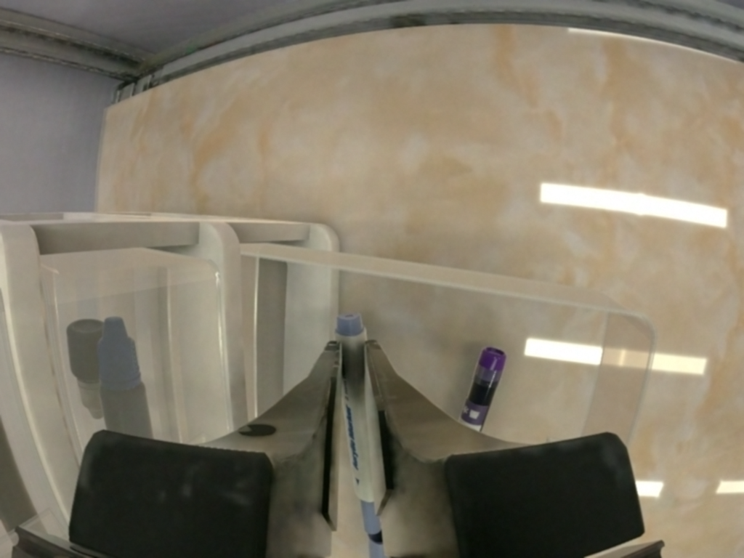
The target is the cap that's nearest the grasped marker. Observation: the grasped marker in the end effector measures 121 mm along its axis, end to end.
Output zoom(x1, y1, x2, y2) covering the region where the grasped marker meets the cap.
zoom(330, 458, 430, 558)
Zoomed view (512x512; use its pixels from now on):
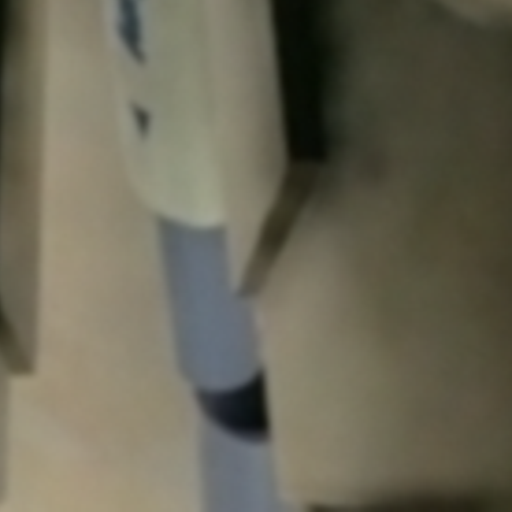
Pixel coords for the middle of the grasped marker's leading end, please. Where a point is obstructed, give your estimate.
[219, 358]
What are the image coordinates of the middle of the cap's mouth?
[255, 400]
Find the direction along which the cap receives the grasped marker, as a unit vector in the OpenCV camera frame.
[0.02, 0.99, 0.11]
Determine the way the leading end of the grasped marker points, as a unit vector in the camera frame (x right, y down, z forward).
[0.08, 0.98, 0.20]
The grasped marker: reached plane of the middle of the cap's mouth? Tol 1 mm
No
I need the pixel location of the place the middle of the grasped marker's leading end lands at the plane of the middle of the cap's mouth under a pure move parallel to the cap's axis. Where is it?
[220, 386]
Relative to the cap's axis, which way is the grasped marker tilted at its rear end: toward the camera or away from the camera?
Toward
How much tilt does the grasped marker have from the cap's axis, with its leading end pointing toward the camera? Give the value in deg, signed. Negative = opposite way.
-5.4
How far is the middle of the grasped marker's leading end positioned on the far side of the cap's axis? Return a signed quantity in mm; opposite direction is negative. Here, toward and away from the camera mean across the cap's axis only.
2.4
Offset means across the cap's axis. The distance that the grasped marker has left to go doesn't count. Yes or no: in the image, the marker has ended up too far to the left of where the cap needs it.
Yes
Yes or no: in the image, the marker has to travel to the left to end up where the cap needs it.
No
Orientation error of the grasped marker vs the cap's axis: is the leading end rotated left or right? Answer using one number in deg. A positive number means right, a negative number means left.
3.0
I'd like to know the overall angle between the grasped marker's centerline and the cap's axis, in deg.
6.2°
